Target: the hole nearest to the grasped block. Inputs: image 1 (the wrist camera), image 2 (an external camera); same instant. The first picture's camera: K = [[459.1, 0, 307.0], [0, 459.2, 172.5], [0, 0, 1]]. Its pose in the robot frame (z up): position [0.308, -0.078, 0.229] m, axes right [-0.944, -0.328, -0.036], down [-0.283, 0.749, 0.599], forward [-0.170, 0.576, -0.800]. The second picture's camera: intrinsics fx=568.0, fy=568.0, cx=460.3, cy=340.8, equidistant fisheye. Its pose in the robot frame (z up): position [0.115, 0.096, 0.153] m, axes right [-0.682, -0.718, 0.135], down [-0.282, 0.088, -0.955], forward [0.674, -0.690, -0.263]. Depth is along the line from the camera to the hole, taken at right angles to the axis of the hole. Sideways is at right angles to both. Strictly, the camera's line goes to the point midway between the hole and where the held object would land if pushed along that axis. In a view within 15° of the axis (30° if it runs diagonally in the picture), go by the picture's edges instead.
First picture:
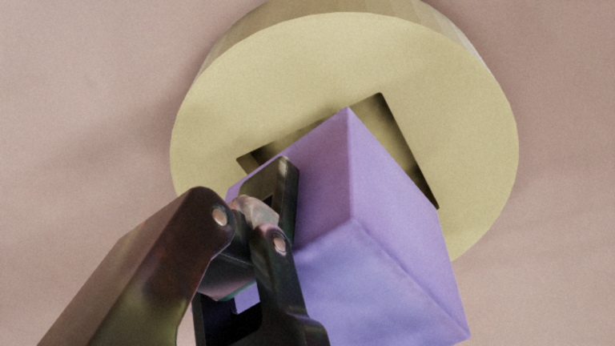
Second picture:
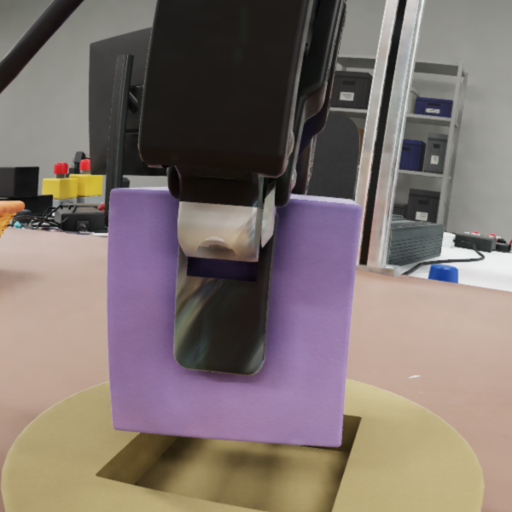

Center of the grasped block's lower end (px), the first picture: [331, 198]
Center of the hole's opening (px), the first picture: [340, 184]
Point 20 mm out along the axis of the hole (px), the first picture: [341, 215]
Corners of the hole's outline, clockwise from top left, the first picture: [234, 158], [380, 91], [440, 208], [310, 255]
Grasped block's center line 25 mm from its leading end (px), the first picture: [331, 241]
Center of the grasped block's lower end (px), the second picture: [239, 398]
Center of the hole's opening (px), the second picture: [241, 444]
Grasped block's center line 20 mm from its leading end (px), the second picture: [240, 334]
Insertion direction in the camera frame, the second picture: [-0.13, 0.96, 0.26]
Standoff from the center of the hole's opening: 13 mm
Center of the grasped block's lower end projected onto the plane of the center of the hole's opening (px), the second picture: [239, 437]
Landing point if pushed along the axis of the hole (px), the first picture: [331, 178]
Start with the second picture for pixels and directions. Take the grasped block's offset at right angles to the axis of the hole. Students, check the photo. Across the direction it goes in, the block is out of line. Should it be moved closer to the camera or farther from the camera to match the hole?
Closer
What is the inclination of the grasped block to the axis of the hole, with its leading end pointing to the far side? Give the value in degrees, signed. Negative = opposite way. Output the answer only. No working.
-1
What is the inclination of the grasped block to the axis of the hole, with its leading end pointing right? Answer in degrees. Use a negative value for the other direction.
0
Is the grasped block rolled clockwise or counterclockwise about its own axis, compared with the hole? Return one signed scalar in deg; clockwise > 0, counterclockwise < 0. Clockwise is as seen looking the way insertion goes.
-11
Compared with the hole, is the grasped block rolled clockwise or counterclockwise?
Counterclockwise
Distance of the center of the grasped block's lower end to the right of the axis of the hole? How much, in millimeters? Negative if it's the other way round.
0
